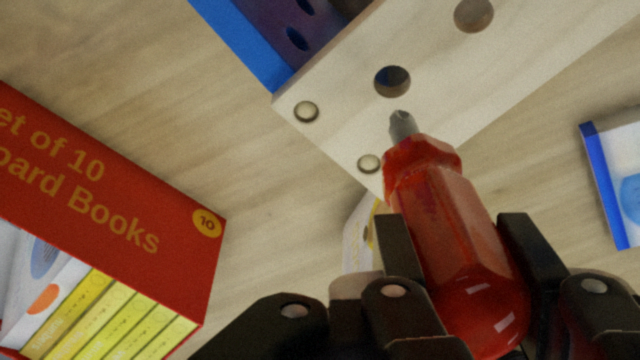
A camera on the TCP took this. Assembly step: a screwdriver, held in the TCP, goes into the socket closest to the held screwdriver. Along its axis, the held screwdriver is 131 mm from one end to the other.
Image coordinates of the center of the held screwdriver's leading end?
[397, 114]
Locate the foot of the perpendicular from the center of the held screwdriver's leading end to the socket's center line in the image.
[395, 110]
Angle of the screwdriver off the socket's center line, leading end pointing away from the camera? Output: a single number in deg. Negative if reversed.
+12
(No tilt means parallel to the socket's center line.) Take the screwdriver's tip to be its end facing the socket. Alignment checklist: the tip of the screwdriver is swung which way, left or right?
left
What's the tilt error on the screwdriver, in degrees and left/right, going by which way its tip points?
5° left
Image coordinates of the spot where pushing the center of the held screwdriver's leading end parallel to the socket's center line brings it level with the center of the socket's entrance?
[394, 86]
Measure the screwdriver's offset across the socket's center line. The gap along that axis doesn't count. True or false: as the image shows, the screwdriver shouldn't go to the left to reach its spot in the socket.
False
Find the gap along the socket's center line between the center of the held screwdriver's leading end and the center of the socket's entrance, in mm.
21.5 mm
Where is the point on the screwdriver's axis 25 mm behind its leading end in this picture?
[406, 138]
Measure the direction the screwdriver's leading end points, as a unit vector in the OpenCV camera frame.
[-0.02, -0.41, 0.91]
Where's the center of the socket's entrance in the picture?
[392, 82]
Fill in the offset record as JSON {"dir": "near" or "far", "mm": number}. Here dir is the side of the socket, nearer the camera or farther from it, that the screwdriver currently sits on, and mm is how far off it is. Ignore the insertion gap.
{"dir": "far", "mm": 1.9}
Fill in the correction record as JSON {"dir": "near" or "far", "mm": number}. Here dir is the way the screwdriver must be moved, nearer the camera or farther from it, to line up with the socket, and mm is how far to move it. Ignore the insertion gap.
{"dir": "near", "mm": 1.9}
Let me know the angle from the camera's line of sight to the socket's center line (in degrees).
29 degrees
